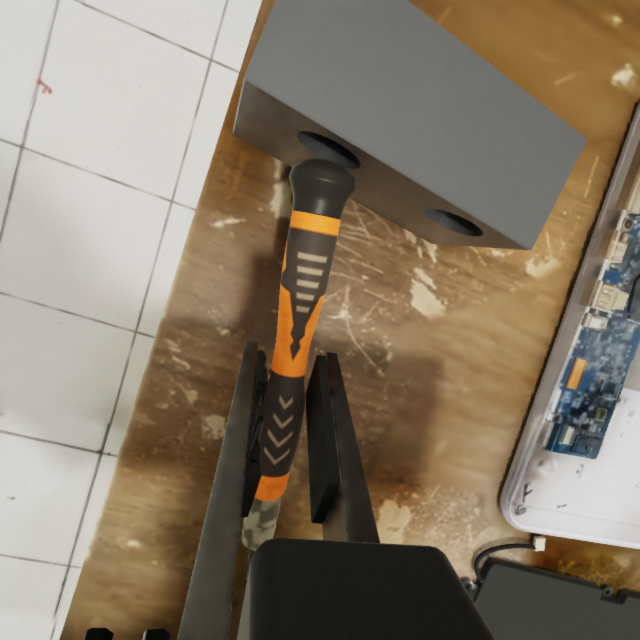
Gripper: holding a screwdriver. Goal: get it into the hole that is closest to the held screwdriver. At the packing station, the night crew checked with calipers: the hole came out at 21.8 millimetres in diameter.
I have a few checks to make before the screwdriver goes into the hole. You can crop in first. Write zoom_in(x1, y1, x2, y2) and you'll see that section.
zoom_in(40, 50, 420, 430)
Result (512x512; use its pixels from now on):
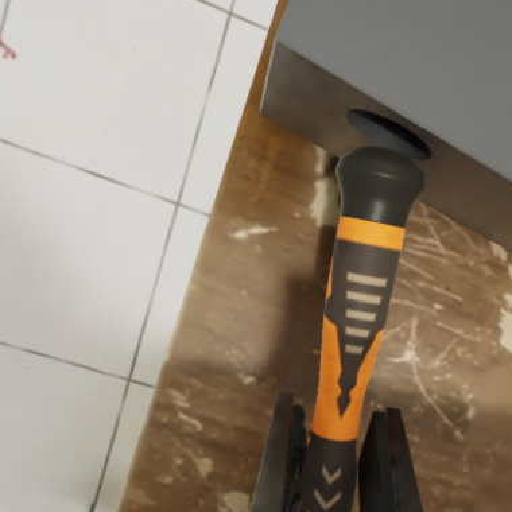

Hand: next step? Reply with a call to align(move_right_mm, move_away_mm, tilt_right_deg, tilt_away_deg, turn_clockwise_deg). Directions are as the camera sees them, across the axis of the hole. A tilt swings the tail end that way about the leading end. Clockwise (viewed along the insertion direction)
align(-0.6, 5.1, -14, -5, 0)

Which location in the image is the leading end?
[386, 148]

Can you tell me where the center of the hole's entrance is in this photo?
[389, 135]

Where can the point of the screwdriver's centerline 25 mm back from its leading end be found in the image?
[365, 261]

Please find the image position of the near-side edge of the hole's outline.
[395, 122]

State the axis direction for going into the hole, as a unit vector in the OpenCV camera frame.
[0.42, -0.90, -0.09]

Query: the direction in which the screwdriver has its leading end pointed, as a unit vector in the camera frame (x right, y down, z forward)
[0.19, -0.96, -0.21]

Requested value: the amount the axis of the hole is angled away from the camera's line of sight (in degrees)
74

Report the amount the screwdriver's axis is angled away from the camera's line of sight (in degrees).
81

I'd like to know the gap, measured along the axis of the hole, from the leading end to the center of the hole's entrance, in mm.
4.1

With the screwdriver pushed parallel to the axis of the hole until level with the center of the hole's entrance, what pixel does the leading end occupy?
[394, 131]
